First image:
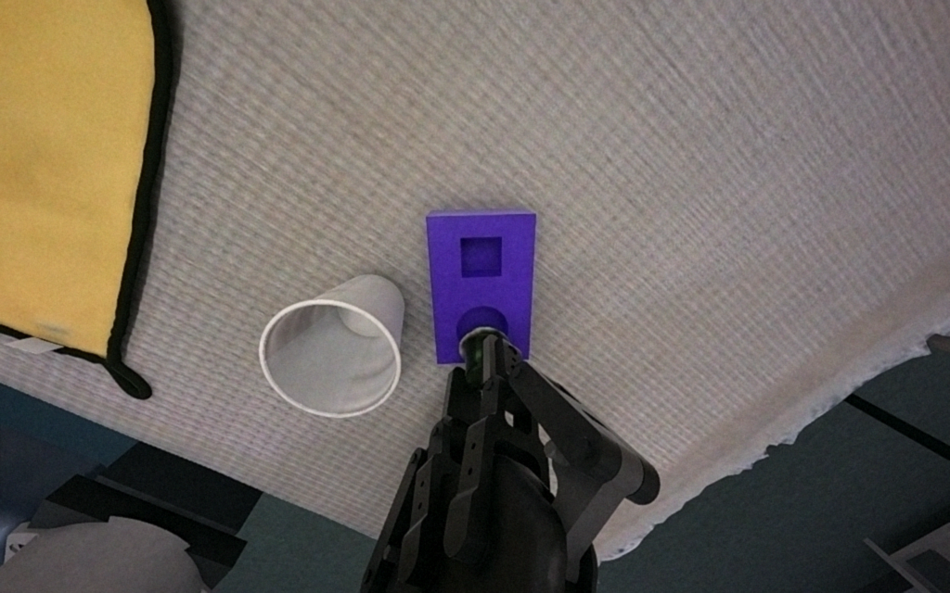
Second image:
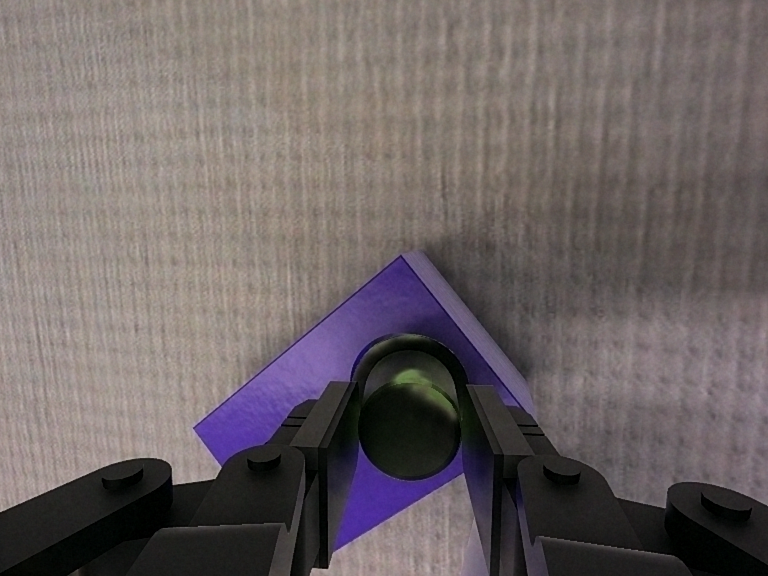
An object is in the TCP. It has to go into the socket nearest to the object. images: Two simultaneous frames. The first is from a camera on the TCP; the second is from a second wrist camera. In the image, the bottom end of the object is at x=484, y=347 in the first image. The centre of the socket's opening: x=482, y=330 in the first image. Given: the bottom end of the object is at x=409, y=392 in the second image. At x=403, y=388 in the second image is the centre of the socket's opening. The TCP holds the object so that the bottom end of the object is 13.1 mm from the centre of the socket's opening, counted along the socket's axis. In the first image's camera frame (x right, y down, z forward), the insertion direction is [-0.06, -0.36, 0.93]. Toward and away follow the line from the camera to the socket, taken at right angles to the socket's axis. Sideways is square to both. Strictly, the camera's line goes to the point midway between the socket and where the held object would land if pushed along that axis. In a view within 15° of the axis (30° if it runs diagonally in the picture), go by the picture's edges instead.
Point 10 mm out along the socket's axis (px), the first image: x=483, y=337
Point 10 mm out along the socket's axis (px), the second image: x=397, y=400
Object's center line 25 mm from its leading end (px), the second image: x=409, y=426
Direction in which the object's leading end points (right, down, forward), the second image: [0.06, -0.07, 1.00]
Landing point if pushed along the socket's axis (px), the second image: x=417, y=377
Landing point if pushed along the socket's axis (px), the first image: x=483, y=337
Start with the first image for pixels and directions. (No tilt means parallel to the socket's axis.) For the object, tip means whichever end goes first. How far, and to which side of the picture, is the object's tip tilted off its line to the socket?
5° to the right
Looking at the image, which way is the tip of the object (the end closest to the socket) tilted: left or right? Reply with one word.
right
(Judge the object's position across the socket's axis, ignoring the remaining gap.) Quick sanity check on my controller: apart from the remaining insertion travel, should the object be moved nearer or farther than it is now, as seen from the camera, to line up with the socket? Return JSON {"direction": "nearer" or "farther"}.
{"direction": "nearer"}
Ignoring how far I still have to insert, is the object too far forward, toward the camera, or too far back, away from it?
It's too far back.
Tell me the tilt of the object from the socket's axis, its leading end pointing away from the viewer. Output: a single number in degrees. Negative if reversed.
-10
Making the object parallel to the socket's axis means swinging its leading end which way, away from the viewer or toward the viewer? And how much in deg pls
Away, 10°
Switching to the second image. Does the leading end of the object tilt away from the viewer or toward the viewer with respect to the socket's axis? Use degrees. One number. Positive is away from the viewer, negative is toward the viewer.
+8
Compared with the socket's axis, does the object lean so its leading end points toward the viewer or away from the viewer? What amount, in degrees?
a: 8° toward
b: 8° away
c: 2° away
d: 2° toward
b
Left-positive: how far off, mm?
-2 mm
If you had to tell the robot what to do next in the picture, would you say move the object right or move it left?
I'd say move it left.
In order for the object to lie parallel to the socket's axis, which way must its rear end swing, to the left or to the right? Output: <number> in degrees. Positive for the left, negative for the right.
+8
